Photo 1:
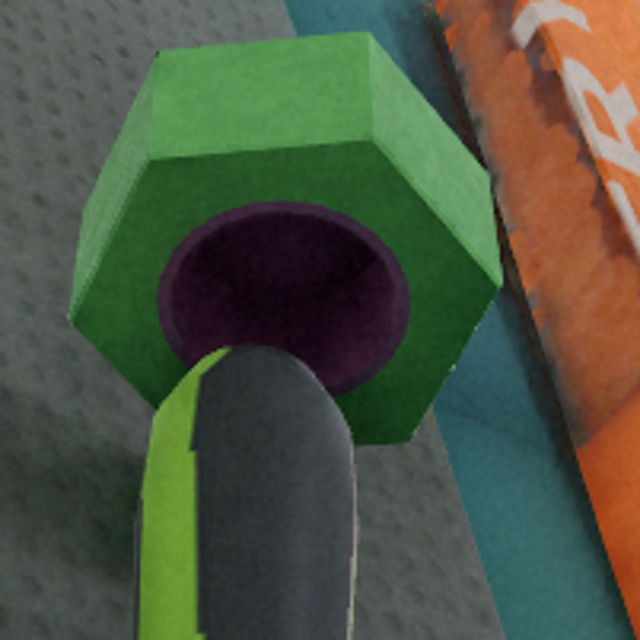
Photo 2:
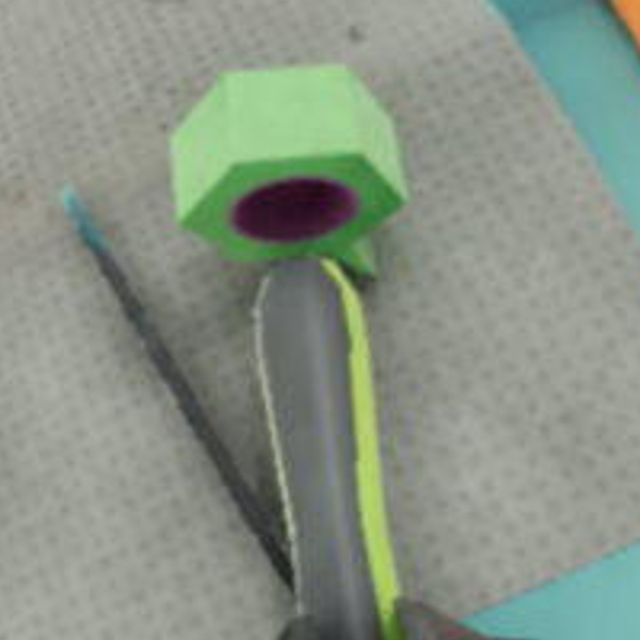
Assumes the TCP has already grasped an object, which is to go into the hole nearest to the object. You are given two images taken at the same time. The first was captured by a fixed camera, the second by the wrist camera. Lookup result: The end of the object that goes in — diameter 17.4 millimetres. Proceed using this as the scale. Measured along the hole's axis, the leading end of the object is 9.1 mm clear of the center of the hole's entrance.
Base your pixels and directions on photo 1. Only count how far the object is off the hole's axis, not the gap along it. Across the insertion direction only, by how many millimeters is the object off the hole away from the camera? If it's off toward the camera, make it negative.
+2.3 mm

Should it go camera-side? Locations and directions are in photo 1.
Yes.

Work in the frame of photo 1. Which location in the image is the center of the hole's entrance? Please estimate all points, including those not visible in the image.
x=283, y=305

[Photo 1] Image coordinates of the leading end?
x=251, y=392

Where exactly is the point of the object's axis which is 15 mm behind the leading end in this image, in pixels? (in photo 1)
x=248, y=516

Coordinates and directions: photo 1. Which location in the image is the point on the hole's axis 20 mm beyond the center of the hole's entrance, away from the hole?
x=282, y=458

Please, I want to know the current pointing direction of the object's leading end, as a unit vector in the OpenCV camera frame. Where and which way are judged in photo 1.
[0.06, -0.47, 0.88]

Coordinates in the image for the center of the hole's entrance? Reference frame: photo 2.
x=293, y=211

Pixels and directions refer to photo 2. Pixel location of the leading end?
x=301, y=268

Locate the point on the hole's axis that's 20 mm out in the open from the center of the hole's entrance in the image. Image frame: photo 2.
x=309, y=319

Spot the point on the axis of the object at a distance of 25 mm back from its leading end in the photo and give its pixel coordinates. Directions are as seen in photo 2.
x=322, y=409

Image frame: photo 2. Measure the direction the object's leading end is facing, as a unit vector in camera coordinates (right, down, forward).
[-0.14, -0.97, 0.20]

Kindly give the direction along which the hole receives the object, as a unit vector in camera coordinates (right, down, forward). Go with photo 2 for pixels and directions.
[-0.13, -0.97, 0.21]

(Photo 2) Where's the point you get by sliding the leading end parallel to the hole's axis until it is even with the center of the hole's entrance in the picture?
x=294, y=221

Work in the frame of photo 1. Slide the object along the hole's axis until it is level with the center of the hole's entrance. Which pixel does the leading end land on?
x=253, y=326
